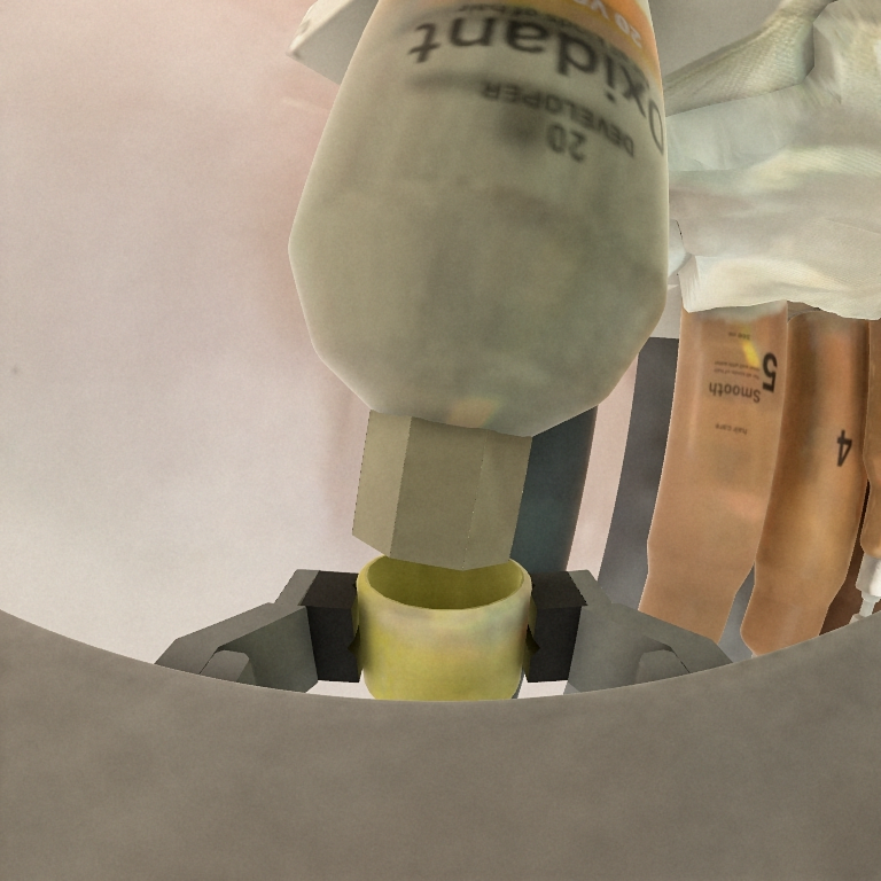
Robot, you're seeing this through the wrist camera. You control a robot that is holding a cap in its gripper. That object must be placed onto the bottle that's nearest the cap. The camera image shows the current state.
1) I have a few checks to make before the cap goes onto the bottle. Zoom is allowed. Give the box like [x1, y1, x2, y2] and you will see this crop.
[290, 450, 610, 770]
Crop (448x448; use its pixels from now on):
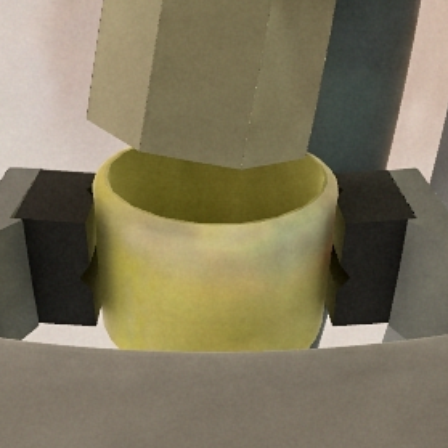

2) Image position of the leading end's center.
[215, 172]

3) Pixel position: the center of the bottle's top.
[198, 128]

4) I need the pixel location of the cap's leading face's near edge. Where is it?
[209, 232]

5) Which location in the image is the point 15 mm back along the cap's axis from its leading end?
[213, 263]

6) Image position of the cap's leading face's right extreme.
[338, 174]

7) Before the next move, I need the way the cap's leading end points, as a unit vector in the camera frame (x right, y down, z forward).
[0.02, -0.99, -0.11]

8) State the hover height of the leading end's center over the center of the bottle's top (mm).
7.5

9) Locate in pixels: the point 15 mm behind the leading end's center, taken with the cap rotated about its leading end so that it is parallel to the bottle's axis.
[198, 265]

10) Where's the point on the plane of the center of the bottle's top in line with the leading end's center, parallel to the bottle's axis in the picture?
[224, 121]

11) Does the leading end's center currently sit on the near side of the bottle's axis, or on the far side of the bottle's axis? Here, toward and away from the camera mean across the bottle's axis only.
far side

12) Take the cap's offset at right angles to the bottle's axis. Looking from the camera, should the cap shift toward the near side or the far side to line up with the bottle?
Near side

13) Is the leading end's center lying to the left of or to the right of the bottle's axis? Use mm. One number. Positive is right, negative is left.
+3.2

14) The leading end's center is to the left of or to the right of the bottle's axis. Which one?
right

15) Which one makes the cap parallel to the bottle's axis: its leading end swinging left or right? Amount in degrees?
8° right

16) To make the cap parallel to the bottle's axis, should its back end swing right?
no

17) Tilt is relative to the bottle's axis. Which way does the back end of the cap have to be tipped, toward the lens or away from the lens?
Toward the lens

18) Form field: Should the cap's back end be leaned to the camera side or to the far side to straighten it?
The back end should be leaned 4° to the camera side.
